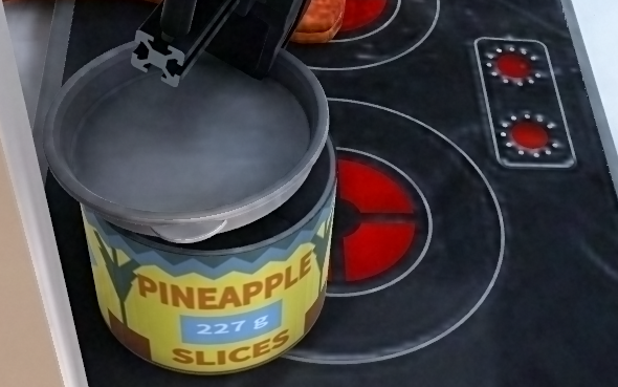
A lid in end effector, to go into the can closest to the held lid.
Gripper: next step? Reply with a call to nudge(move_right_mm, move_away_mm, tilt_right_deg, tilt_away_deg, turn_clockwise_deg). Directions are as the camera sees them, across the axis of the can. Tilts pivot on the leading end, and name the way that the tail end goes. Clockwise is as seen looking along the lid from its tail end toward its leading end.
nudge(3.5, 3.2, 7, -2, 0)

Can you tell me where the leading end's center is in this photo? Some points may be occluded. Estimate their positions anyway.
(195, 146)

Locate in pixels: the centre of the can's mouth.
(210, 157)

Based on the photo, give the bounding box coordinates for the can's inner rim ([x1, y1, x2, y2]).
[82, 76, 329, 249]

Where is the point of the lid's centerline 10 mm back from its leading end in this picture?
(188, 116)

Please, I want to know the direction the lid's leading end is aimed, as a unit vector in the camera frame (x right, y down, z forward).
[-0.08, 0.64, 0.77]

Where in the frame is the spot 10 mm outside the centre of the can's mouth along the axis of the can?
(209, 128)

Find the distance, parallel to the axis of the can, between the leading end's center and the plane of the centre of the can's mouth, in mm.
7 mm

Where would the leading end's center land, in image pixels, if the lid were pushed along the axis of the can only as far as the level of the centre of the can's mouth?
(196, 167)
